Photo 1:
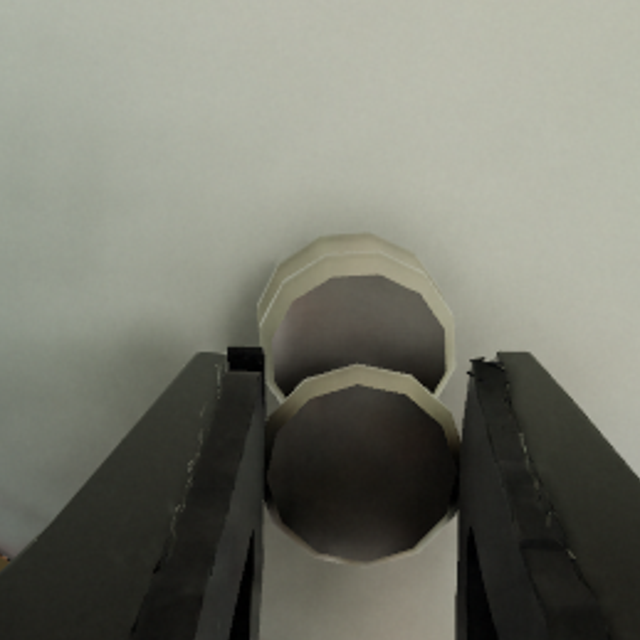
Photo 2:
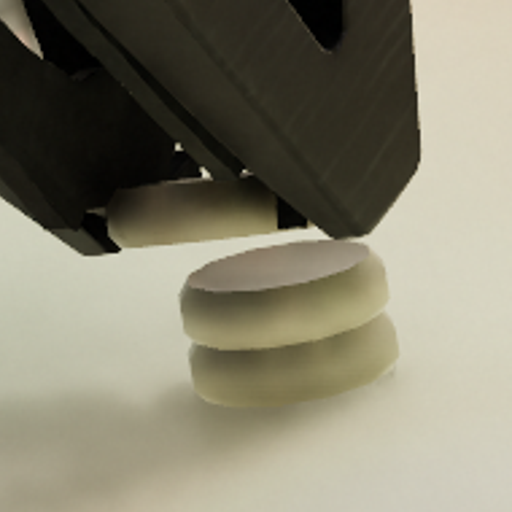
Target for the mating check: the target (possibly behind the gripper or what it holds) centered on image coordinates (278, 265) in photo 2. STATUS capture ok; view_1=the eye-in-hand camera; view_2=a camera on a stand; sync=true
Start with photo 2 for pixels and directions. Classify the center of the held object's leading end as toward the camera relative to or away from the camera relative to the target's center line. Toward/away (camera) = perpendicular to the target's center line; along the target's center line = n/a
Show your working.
Photo 2: leading end at (218,237), target at (278,265)
Photo 1: leading end at (361,461), target at (359,356)
Let g be the gap along the axis, d the offset away from photo 2's camera, and s the offset to the right in photo 2
s ≈ -4.1 mm
In photo 2 it looks 2.9 mm out along the axis: 0.97 g + 0.23 d = 2.9
In photo 1 it looks 8.4 mm out along the axis: 0.36 g - 0.85 d - 0.37 s = 8.4
Solving: g = 4.5 mm, d = -6.2 mm
=> Toward

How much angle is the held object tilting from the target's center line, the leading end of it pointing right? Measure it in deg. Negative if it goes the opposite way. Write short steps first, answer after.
Leading end at (218,237)
10 mm back along its center line: (203,105)
If it were straight, that would be at (196,109)
The difference has a component of 7.9 px right
At about 13.35 px/mm, that's 7.9 / 13.35 = 0.6 mm
Its back end leans asin(0.6 / 10) = 3° that way, so its leading end points left
=> -3

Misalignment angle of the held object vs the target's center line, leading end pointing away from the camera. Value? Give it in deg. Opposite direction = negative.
-11
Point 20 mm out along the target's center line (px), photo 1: (378,461)
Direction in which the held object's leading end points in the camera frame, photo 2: [0.11, 0.99, 0.04]
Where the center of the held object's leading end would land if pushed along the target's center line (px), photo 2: (228,293)
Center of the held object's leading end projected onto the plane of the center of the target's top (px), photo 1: (358,438)

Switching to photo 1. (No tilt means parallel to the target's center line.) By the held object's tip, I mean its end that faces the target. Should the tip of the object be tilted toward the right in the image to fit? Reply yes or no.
no

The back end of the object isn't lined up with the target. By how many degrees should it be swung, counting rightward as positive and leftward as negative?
+2°
